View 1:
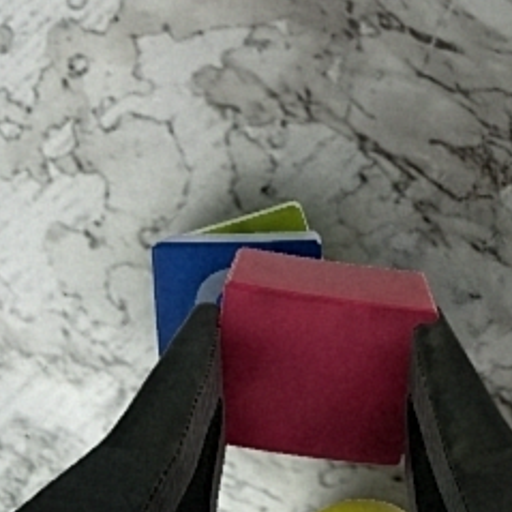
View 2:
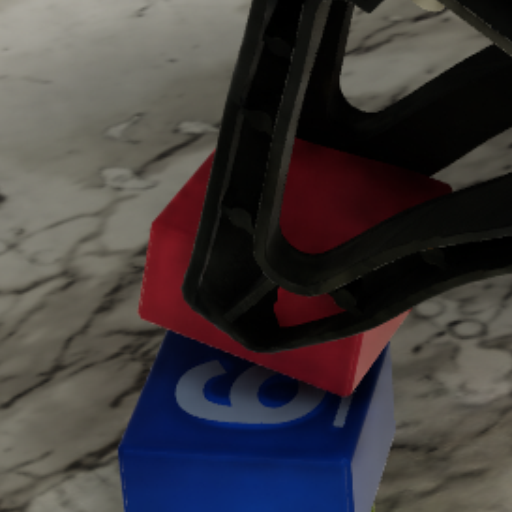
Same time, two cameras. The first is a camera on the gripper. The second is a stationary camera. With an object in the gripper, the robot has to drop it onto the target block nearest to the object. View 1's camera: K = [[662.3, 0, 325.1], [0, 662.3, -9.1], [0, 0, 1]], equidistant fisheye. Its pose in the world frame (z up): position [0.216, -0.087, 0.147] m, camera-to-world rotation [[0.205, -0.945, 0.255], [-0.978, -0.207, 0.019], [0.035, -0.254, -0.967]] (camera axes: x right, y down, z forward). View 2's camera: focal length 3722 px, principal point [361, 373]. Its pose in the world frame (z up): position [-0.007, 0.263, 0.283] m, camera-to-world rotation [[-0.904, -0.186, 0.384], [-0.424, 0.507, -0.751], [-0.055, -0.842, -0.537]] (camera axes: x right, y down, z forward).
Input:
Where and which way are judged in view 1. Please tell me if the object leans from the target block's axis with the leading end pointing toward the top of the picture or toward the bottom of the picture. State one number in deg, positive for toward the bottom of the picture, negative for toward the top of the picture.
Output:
-13.3
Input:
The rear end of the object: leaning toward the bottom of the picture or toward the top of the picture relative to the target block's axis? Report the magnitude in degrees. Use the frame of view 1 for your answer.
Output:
13.3 deg down
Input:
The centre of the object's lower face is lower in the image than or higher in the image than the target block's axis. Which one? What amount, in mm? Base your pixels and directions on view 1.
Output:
1.0 mm lower
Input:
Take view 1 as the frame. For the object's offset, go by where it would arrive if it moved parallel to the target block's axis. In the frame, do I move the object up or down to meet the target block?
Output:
up
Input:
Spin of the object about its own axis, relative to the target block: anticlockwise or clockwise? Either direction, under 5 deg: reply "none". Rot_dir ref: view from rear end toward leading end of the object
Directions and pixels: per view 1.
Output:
Clockwise
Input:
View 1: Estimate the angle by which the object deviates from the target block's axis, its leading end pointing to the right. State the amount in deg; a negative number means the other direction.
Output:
2.4
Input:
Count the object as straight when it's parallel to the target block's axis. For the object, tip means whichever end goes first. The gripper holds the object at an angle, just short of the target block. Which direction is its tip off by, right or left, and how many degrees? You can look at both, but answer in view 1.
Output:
Right, 2.4 degrees
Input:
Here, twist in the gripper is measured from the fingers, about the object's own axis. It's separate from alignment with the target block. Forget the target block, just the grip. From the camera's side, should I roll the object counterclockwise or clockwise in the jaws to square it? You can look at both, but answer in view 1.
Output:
counterclockwise
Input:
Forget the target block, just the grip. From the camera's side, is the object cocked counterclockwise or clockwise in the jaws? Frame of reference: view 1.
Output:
clockwise
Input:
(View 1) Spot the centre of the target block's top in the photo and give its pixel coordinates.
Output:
[239, 323]
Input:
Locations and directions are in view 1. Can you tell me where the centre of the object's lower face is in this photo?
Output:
[318, 337]
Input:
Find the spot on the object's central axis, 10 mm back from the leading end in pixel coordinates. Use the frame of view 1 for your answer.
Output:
[317, 367]
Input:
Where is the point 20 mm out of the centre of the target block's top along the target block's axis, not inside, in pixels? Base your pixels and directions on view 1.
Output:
[226, 355]
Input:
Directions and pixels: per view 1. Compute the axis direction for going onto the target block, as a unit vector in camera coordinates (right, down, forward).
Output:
[-0.03, 0.25, 0.97]
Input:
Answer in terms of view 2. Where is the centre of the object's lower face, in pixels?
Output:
[287, 298]
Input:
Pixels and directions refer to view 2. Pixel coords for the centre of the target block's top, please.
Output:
[255, 389]
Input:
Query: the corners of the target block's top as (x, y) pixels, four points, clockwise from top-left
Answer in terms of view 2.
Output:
[167, 320], [392, 331], [350, 462], [113, 449]
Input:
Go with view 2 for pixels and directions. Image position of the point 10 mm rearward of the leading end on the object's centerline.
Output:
[299, 236]
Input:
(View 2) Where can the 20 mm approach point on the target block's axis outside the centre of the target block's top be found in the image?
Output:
[244, 252]
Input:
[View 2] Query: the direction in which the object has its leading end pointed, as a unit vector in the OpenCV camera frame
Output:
[-0.16, 0.78, 0.61]
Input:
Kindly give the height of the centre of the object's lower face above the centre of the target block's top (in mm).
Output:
5.1
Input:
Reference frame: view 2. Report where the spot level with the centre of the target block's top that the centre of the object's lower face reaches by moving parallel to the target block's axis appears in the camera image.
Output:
[290, 332]
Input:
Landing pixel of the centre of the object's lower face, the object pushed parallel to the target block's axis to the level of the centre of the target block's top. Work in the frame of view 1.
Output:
[318, 330]
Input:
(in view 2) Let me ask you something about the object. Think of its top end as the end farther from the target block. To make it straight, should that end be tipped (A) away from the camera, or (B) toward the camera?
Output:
A
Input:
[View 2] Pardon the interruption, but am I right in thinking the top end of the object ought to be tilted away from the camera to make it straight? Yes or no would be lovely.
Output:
Yes
